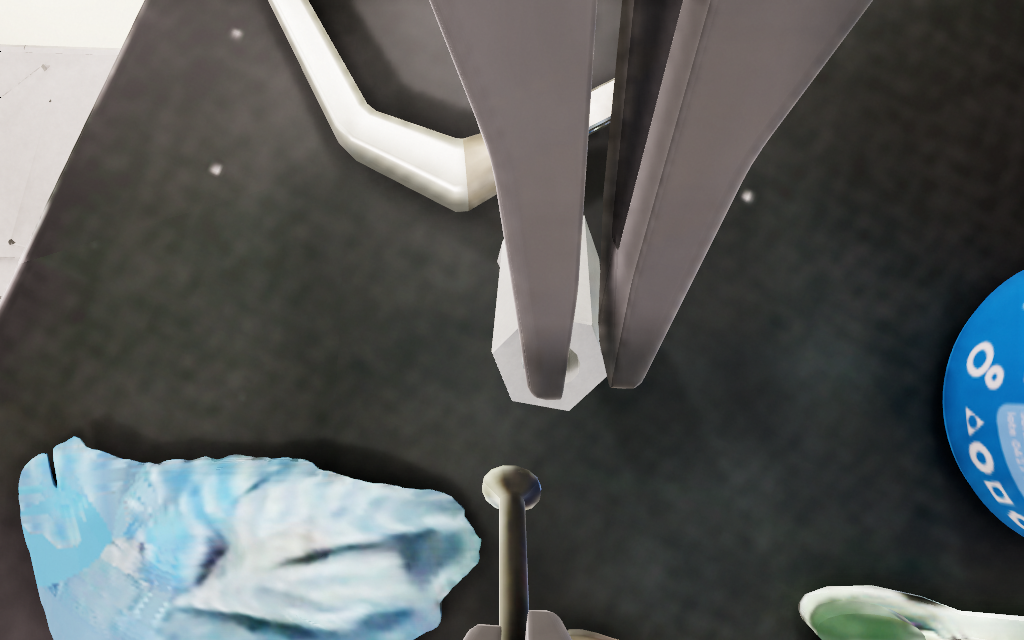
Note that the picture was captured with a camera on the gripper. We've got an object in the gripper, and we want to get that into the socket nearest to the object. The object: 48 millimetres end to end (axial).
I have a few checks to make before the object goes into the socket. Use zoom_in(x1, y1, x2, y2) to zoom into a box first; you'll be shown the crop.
zoom_in(250, 170, 720, 640)
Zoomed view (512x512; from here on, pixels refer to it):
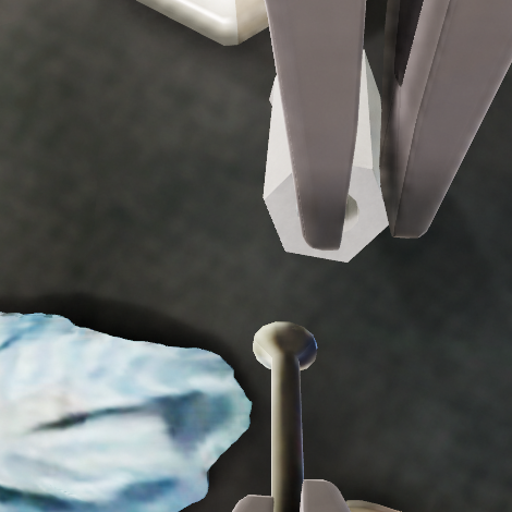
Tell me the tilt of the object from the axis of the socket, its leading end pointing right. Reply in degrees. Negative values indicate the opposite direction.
-1
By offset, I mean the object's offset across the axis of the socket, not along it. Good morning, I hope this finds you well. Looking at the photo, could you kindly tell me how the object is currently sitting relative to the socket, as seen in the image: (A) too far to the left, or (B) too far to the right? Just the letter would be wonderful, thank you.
A
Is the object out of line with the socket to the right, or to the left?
left
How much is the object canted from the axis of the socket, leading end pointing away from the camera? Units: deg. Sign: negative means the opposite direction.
1
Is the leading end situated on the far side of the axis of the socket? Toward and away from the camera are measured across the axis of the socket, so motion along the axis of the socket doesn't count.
Yes
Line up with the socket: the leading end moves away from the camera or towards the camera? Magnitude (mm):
2.4 mm towards
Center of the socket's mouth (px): (327, 211)
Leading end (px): (285, 343)
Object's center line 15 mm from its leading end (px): (282, 424)
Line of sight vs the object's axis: 37°
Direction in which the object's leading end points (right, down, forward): [0.02, -0.47, 0.88]
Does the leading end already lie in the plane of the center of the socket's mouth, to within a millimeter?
No
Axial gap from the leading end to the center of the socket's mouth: 28.2 mm
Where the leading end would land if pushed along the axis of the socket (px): (291, 223)
